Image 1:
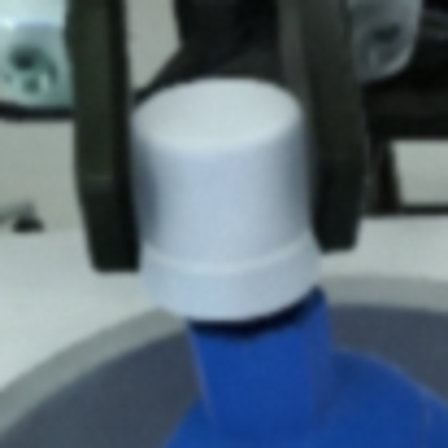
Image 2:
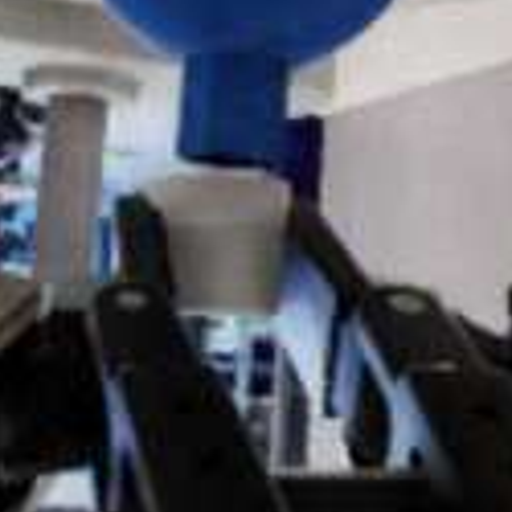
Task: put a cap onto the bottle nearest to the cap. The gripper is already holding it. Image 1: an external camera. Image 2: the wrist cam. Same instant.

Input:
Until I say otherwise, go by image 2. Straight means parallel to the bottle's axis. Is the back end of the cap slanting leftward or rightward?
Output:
It slants rightward.
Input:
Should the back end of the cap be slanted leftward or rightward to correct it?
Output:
It should be slanted leftward.
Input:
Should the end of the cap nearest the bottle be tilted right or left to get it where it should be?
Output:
right
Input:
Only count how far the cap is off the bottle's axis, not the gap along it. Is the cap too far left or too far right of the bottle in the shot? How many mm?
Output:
Left, 2.1 mm
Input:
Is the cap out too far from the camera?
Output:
No
